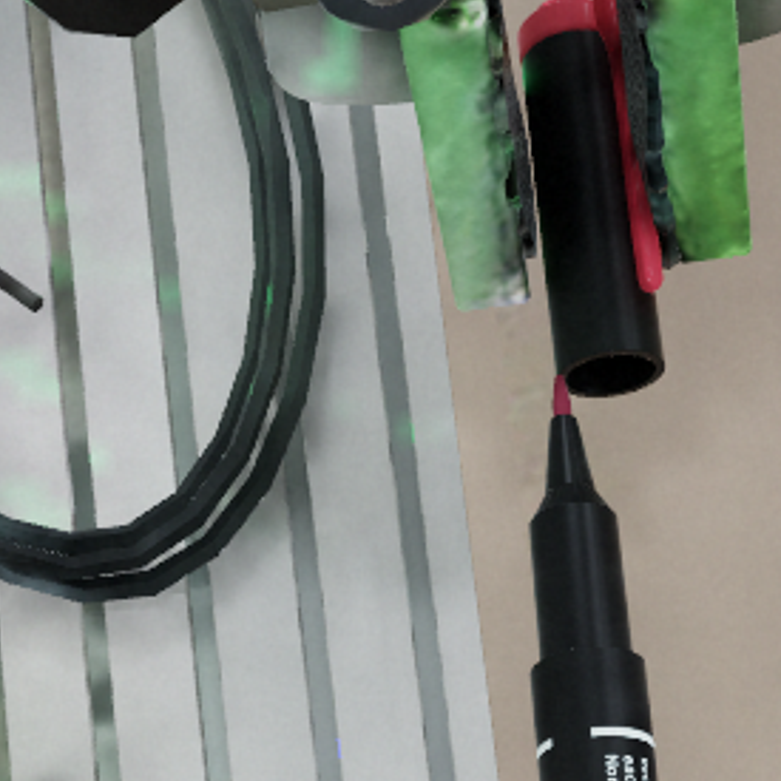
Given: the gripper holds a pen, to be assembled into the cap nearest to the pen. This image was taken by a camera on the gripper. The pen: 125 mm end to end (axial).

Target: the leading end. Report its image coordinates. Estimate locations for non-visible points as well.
[558, 375]
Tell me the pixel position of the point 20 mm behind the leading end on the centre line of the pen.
[577, 562]
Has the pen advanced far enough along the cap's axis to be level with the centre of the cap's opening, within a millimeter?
Yes
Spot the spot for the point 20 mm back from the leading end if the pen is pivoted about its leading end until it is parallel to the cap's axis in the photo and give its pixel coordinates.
[582, 572]
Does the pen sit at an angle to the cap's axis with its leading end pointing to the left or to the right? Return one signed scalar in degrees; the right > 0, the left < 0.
1
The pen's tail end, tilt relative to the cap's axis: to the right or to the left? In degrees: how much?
1 degree left
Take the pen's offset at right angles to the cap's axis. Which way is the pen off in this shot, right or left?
It's off to the left.
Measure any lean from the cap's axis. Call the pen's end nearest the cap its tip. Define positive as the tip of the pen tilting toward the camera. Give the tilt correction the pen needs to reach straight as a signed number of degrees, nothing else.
8
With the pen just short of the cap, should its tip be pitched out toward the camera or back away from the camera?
Out toward the camera
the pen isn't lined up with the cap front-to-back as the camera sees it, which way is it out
forward, toward the camera
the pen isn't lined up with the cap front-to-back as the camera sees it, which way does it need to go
back, away from the camera
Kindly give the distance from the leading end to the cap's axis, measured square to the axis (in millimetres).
5.6
